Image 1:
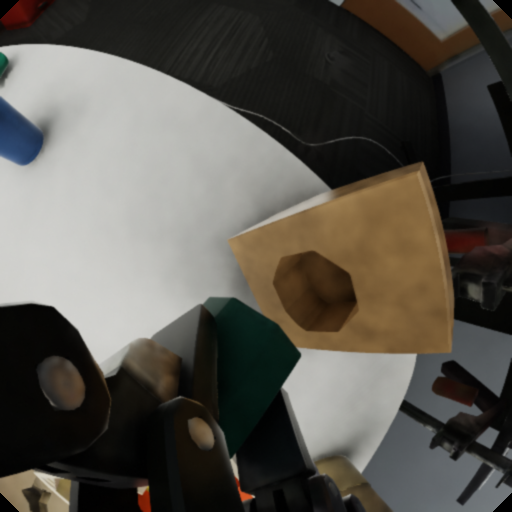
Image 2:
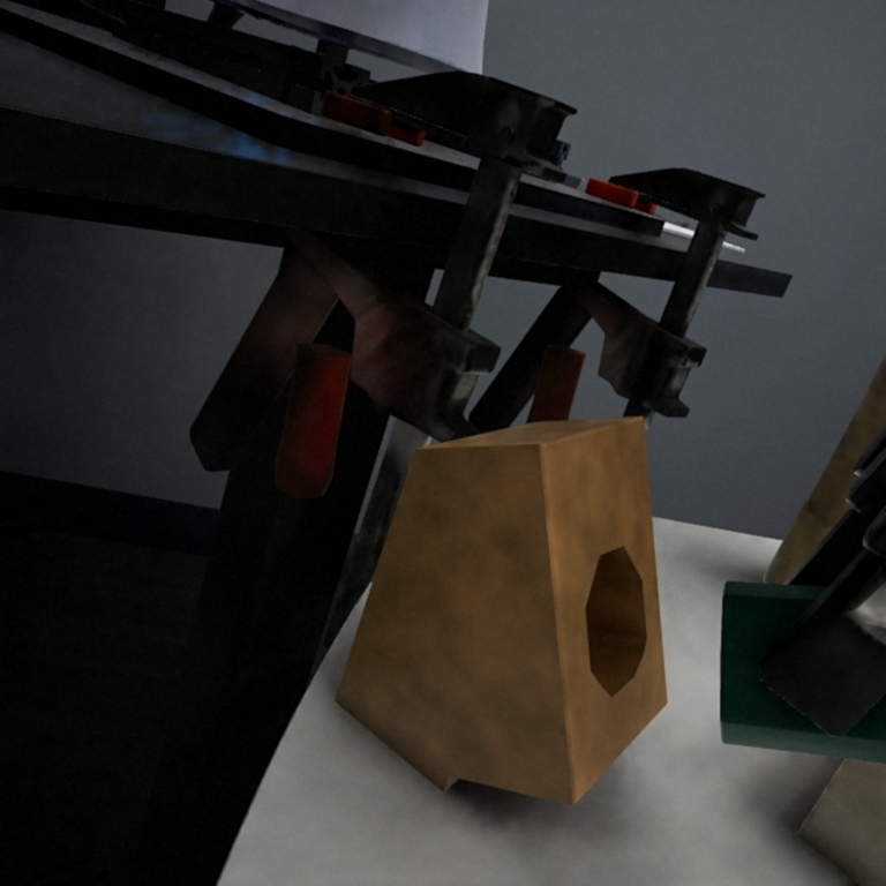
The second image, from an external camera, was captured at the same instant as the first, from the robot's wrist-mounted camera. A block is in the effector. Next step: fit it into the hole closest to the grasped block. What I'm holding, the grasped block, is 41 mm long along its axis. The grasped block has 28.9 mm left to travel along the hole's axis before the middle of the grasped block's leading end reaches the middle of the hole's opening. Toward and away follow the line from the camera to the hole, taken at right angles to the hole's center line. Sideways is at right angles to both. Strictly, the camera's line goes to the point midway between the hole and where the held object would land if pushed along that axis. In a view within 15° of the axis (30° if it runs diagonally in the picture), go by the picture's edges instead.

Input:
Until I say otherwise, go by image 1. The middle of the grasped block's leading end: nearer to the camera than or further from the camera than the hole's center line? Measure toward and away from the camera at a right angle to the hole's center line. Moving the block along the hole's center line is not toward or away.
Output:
further
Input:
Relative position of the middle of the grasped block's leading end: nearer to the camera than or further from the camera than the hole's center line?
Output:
further
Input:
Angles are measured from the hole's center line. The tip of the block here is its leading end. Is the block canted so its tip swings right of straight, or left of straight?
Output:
Left
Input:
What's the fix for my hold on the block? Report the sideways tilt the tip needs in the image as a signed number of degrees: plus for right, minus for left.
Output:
10°
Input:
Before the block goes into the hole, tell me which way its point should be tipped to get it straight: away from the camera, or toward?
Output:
Away
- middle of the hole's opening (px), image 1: (312, 297)
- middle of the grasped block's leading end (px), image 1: (255, 332)
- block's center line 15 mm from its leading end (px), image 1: (230, 364)
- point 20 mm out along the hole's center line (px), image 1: (286, 325)
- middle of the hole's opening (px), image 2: (619, 619)
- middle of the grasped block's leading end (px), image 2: (721, 658)
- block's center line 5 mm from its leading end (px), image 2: (741, 660)
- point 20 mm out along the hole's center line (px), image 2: (689, 625)
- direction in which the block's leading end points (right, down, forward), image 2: [-0.93, 0.00, 0.36]
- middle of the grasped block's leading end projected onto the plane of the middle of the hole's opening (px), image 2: (616, 646)
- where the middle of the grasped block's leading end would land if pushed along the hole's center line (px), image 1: (297, 292)
